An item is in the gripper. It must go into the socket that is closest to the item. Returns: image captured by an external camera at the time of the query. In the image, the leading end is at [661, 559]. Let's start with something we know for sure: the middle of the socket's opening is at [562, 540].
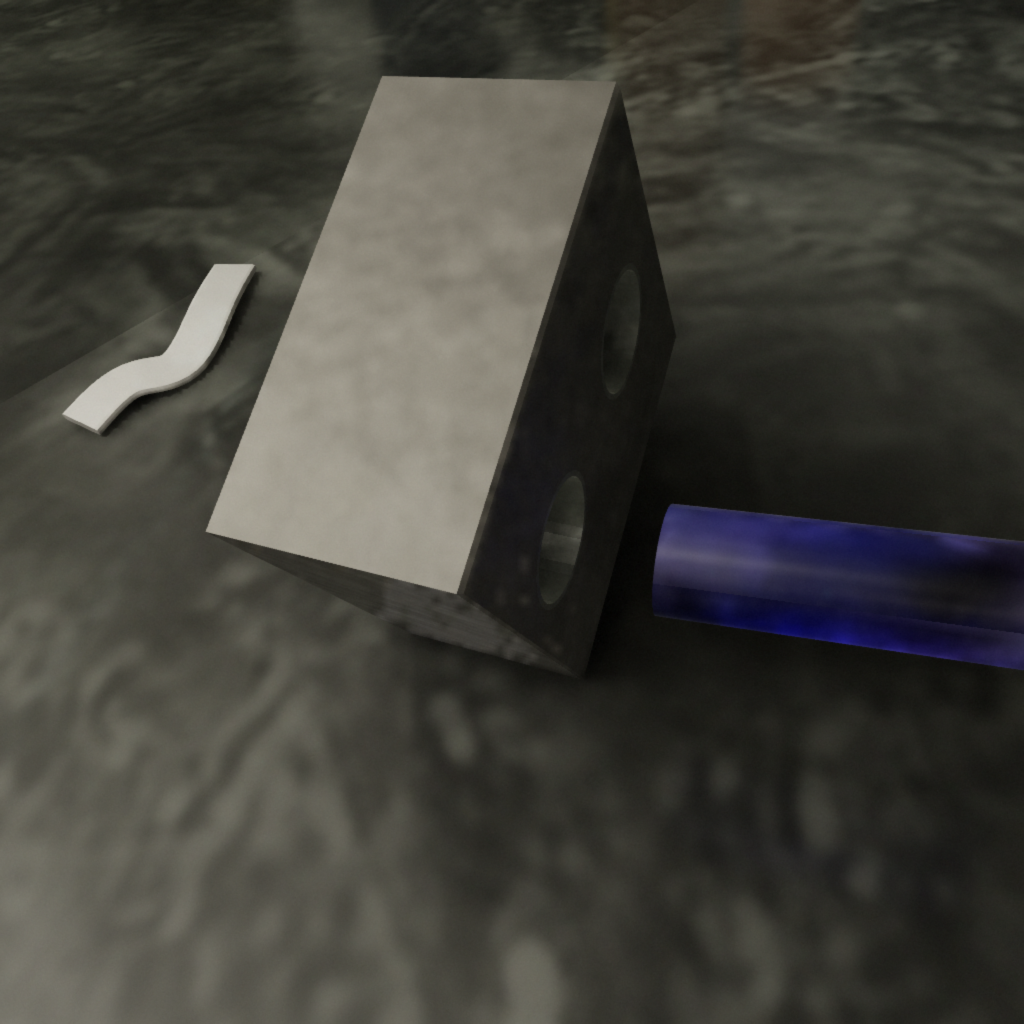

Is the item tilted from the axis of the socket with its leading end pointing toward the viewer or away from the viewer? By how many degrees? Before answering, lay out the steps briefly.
If it were straight, the item would be seen about 80° from end-on
It's seen about 82° from end-on
Its rear end leans 82 - 80 = 2° away from the viewer, so its leading end points toward the viewer
=> Toward, 2 degrees

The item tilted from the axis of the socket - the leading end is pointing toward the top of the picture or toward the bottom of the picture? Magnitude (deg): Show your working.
Leading end at [661, 559]
50 mm back along its center line: [1022, 598]
If it were straight, that would be at [1020, 636]
The difference has a component of 38.4 px toward the top of the picture
At about 7.29 px/mm, that's 38.4 / 7.29 = 5.3 mm
Its rear end leans asin(5.3 / 50) = 6° that way, so its leading end points toward the bottom of the picture
=> Down, 6 degrees

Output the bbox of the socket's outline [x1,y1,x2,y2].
[538, 476, 584, 603]

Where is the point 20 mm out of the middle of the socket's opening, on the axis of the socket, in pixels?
[684, 566]

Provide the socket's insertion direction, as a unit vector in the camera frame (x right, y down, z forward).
[-0.92, -0.19, 0.35]

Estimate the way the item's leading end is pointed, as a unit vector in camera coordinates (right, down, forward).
[-0.95, -0.09, 0.31]

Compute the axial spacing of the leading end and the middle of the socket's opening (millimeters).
16.3 mm

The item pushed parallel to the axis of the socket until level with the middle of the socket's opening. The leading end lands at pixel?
[563, 538]
